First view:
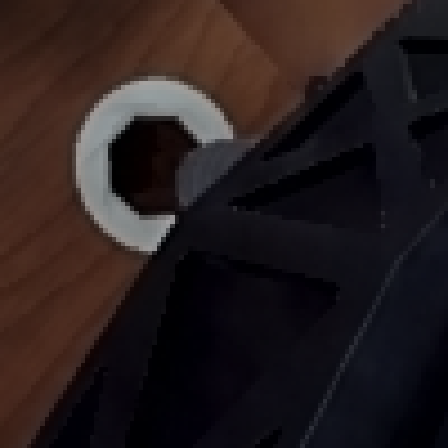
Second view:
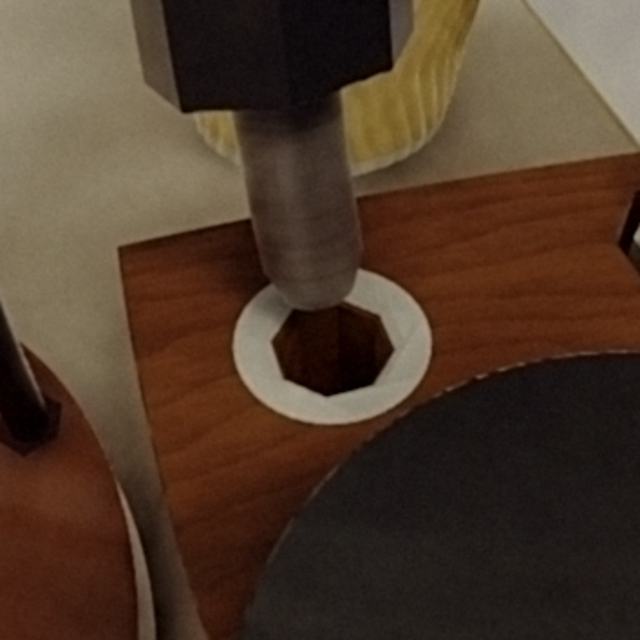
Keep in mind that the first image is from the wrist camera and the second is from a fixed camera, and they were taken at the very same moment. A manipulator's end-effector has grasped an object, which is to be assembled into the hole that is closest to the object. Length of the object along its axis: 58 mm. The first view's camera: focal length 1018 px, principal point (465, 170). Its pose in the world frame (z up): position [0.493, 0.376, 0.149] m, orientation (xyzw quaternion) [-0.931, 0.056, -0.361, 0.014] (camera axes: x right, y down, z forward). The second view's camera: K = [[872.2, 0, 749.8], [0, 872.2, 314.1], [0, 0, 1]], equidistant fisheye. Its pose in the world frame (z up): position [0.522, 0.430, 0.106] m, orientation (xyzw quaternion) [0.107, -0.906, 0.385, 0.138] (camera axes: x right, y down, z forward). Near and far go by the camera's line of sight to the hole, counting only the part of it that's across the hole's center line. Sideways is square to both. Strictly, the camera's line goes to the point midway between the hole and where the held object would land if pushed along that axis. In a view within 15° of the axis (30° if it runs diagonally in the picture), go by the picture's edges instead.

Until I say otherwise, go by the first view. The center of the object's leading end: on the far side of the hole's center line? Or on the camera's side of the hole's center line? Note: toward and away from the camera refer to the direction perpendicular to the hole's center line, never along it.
far side
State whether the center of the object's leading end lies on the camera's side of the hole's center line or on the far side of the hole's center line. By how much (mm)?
far side, 2.3 mm
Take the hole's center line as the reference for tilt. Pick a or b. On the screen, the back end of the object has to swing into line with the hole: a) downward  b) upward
b
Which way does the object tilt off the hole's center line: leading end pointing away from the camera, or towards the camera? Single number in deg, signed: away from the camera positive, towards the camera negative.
-13.2
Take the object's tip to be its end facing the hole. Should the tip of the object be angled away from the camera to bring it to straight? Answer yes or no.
yes
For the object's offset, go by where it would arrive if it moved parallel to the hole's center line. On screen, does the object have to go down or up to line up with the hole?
Up
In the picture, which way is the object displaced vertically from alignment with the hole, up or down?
Down
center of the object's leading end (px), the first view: (199, 181)
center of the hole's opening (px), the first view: (162, 165)
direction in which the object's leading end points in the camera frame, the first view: [-0.83, -0.02, 0.56]
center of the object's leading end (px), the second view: (319, 289)
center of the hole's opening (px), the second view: (332, 339)
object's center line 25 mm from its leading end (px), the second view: (278, 45)
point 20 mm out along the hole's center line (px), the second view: (332, 180)
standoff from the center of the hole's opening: 3.9 mm
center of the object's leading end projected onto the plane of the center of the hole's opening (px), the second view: (320, 316)
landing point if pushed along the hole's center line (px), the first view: (183, 183)
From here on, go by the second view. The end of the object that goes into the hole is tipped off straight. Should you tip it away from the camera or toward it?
away
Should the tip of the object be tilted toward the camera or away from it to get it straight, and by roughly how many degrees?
Away from the camera, 11.3°
